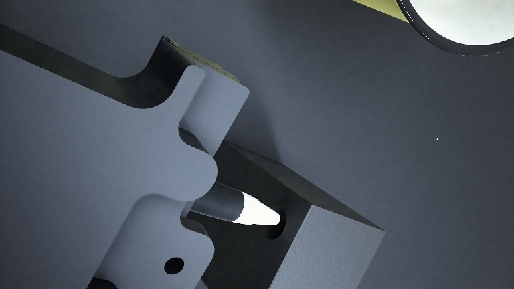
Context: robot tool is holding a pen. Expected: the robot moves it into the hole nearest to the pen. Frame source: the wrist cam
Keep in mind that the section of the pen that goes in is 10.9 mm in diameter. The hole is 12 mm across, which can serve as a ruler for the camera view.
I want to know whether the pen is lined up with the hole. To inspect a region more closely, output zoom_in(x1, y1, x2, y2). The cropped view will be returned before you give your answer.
zoom_in(210, 139, 360, 289)
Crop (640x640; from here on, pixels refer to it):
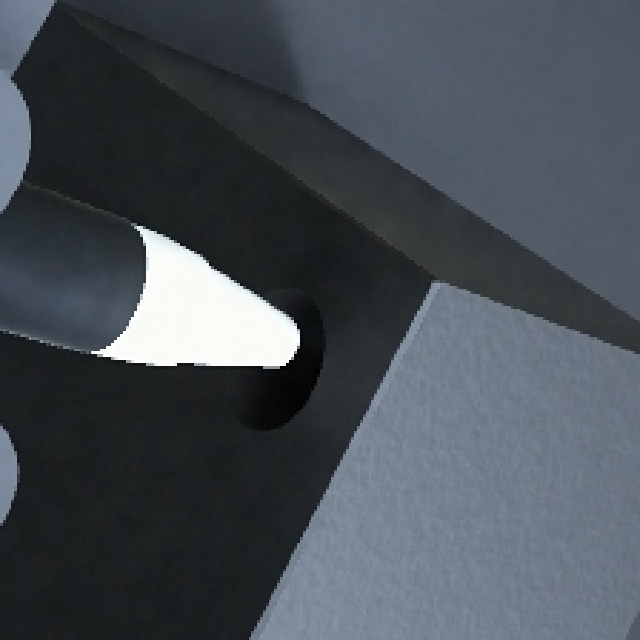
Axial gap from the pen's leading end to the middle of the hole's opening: 2.9 mm
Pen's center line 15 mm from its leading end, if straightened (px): (142, 296)
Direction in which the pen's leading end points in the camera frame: [0.77, 0.32, 0.56]

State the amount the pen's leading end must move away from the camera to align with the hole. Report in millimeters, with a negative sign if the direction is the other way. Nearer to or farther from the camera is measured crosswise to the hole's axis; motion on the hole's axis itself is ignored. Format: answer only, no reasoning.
4.1
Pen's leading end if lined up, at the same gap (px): (248, 350)
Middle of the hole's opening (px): (273, 358)
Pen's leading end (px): (285, 342)
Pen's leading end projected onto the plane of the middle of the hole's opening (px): (310, 351)
